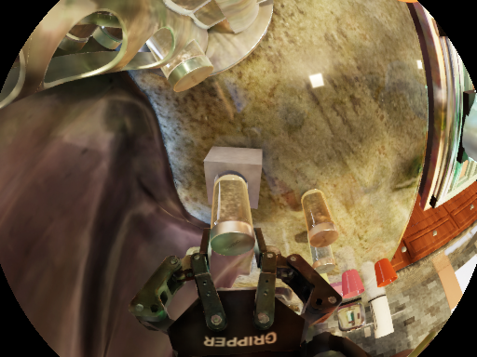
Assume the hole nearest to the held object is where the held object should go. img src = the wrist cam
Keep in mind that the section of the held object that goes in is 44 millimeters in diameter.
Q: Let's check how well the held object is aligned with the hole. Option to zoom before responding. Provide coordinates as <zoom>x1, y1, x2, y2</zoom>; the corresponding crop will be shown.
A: <zoom>160, 160, 280, 280</zoom>
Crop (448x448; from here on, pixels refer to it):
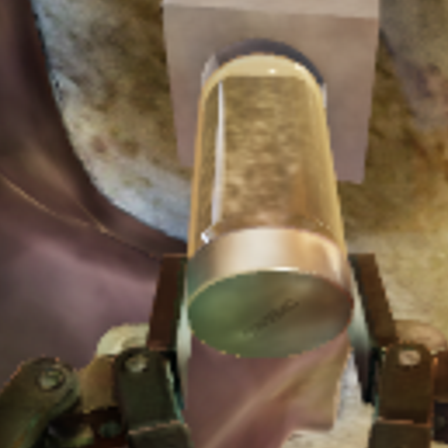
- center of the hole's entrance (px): (263,92)
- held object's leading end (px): (260,101)
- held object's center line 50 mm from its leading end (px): (264,203)
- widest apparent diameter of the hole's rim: 126 px
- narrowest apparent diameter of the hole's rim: 100 px
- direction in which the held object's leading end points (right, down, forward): [-0.06, -0.57, 0.82]
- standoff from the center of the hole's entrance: 4.8 mm
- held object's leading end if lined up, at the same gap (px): (260,100)
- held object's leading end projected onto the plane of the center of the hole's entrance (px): (263,93)

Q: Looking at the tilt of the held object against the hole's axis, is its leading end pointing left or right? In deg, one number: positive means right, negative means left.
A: -10

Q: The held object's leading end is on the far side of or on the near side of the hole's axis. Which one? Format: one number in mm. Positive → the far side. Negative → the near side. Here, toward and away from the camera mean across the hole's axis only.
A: +0.2
